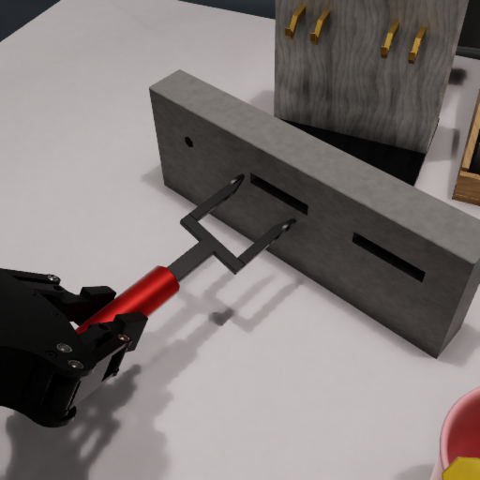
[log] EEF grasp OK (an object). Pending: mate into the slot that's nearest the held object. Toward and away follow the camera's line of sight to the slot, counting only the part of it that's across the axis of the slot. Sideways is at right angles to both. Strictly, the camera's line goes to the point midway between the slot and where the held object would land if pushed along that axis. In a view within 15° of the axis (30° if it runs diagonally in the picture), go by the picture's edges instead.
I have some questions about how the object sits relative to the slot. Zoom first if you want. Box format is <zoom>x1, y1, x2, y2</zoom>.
<zoom>90, 110, 370, 390</zoom>
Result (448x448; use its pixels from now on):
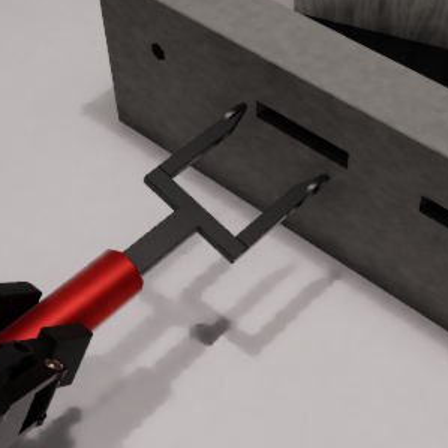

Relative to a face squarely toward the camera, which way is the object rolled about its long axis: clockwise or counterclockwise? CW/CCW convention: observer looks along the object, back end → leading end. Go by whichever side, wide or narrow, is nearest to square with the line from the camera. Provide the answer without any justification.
counterclockwise

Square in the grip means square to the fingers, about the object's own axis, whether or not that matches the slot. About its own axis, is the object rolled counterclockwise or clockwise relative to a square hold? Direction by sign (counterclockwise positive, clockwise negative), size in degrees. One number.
-17.2

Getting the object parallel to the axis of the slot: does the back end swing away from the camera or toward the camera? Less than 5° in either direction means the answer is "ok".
ok

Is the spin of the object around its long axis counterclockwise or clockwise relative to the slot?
clockwise

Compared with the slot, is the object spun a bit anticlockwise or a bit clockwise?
clockwise
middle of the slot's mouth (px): [300, 134]
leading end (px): [285, 140]
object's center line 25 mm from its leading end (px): [241, 176]
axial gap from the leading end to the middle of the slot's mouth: 6.6 mm
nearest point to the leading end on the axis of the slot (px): [289, 143]
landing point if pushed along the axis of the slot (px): [297, 131]
